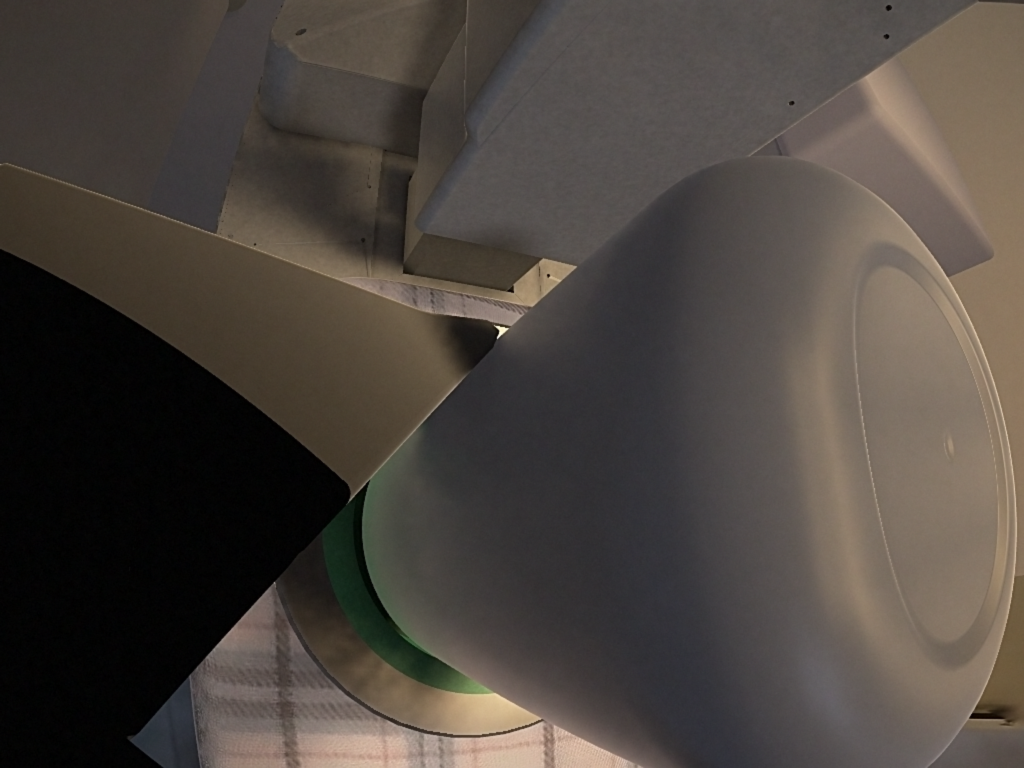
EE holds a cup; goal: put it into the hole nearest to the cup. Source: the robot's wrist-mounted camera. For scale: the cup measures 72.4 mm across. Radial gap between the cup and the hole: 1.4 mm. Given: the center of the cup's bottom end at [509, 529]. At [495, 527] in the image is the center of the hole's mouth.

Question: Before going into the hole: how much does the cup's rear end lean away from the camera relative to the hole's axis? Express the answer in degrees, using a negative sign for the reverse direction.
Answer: -4
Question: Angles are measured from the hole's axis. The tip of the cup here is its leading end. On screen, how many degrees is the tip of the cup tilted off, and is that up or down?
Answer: 2°, down
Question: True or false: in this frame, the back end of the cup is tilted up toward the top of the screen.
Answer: True
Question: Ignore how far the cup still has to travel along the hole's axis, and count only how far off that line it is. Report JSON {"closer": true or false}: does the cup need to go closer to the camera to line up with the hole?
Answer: {"closer": false}
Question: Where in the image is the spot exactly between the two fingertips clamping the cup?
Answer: [627, 488]
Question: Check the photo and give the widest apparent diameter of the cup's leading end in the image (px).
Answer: 285 px
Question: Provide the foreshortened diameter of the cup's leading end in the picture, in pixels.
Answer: 266 px
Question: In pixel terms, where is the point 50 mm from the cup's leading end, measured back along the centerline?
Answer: [630, 513]
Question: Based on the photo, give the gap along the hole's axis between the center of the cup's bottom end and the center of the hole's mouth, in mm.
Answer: 9.5 mm
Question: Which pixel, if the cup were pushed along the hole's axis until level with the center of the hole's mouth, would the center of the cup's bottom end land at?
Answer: [493, 529]
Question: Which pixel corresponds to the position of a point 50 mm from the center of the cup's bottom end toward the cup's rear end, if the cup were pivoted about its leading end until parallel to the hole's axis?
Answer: [645, 521]
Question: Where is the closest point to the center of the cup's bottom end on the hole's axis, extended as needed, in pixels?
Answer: [512, 527]
